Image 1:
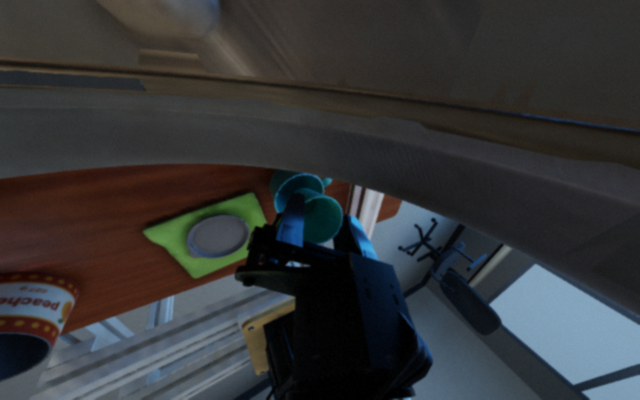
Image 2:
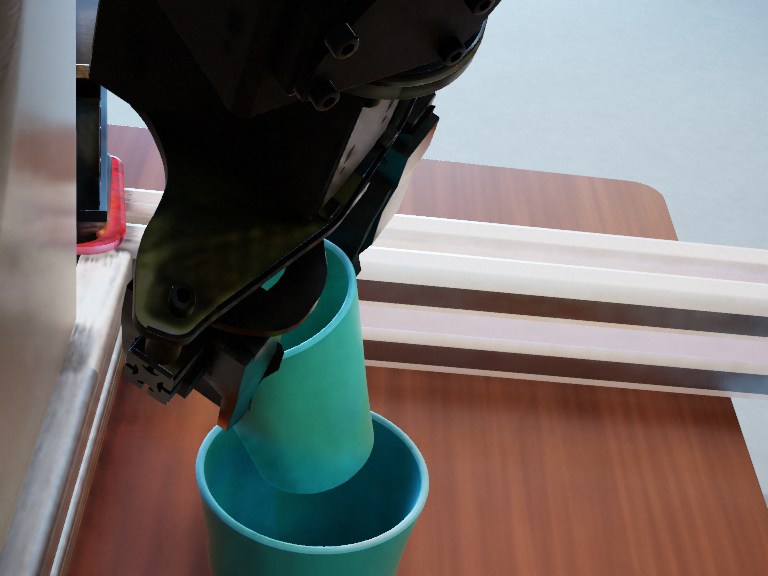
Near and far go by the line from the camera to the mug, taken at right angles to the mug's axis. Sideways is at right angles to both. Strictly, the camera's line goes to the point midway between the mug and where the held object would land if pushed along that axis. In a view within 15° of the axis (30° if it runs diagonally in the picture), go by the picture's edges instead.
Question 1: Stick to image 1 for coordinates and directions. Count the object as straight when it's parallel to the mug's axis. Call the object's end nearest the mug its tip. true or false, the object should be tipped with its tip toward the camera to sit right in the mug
true
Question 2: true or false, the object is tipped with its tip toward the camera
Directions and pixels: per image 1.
false
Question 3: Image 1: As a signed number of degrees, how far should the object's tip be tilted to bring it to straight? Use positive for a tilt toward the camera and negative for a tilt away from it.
+20°
